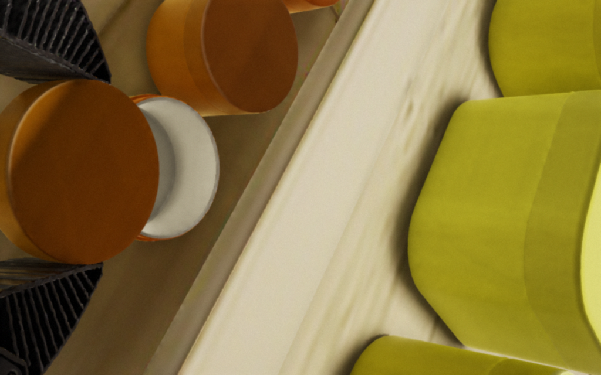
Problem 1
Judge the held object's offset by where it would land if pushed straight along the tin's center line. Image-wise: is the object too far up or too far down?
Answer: Too far down
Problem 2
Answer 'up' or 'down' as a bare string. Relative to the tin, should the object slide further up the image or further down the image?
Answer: up
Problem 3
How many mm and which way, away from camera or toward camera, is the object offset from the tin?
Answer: 41 mm toward the camera.
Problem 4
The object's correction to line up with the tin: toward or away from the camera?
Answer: Away
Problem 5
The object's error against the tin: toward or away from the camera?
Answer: Toward
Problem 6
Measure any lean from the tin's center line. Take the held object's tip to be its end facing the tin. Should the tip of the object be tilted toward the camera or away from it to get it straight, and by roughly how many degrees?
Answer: Away from the camera, 8°
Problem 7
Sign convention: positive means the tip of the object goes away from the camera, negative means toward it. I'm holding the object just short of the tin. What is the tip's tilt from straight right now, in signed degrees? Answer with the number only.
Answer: -8
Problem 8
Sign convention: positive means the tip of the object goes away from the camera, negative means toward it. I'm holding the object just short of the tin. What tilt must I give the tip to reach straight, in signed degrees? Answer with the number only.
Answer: 8
